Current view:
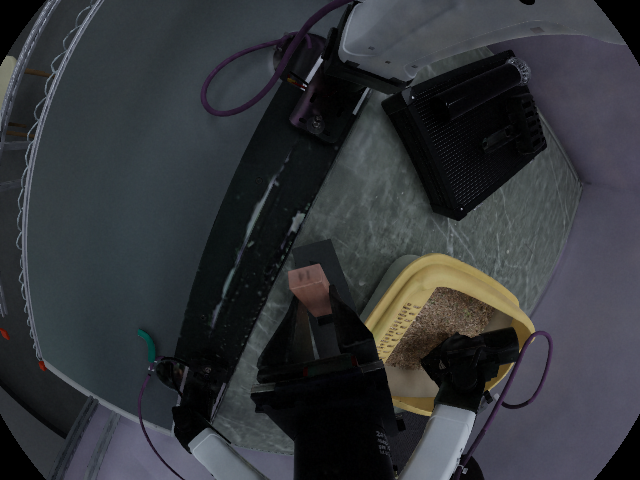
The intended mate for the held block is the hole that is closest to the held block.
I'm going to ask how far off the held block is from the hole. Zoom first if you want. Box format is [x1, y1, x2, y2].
[290, 240, 390, 340]
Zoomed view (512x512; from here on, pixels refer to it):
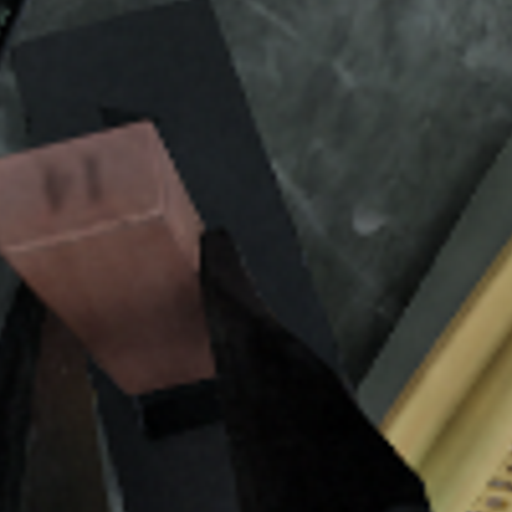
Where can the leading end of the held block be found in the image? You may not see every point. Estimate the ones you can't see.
(183, 346)
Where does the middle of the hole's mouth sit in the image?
(201, 384)
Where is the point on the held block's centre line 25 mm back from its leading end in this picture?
(153, 303)
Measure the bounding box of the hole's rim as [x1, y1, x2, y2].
[124, 326, 281, 442]
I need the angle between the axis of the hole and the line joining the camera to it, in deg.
22 deg
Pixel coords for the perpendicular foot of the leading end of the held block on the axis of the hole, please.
(196, 359)
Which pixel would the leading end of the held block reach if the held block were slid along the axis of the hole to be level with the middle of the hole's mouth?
(188, 372)
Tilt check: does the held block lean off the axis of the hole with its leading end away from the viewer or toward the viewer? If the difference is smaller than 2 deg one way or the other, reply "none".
Away
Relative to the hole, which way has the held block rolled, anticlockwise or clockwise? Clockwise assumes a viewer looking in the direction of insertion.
Clockwise
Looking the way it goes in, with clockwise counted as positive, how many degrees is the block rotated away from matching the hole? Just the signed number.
+6
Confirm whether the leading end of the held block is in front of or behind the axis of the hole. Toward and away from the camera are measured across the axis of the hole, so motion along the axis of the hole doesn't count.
Behind
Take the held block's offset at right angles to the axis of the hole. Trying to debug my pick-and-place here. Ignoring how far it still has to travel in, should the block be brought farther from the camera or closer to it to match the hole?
Closer
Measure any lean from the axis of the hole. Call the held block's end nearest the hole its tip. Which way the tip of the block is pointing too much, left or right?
It points too much to the right.
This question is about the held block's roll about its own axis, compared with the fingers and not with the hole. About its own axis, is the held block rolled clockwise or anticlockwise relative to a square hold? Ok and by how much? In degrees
Clockwise, 2 deg
